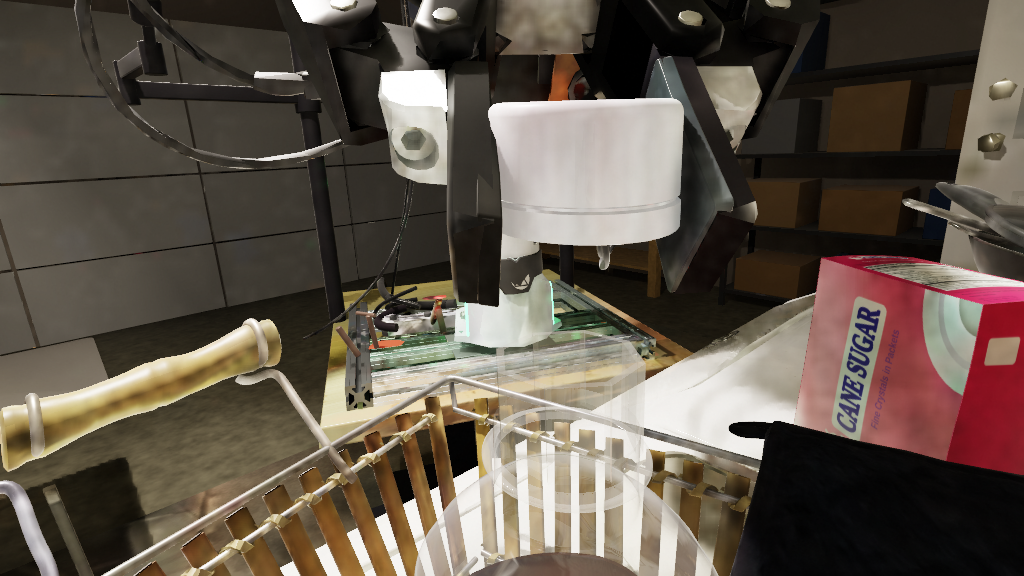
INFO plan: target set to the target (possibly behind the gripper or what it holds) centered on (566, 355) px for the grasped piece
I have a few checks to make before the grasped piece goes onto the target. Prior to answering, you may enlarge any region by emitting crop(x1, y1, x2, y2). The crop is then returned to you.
crop(320, 40, 730, 450)
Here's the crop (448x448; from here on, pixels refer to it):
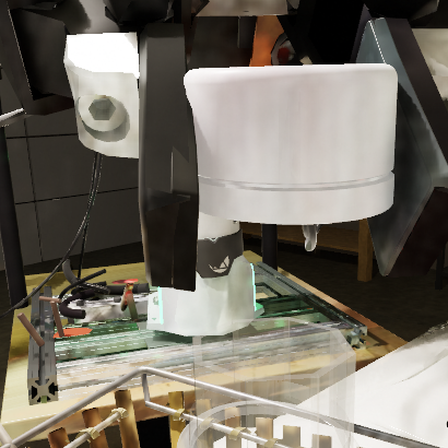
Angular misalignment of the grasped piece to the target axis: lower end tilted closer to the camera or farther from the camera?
Farther
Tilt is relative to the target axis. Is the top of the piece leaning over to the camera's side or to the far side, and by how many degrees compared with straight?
To the camera's side, 4 degrees.
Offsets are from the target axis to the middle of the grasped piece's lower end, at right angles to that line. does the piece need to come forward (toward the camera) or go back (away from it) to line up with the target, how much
forward, 3.9 mm
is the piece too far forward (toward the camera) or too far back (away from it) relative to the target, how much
too far back, 3.9 mm
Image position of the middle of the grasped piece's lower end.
(285, 199)
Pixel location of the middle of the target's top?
(269, 344)
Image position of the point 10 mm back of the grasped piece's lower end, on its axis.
(286, 133)
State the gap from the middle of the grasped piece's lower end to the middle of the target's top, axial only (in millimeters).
22.7
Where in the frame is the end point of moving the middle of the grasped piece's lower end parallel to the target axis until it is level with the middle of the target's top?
(286, 335)
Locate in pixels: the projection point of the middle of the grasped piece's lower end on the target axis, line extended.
(267, 203)
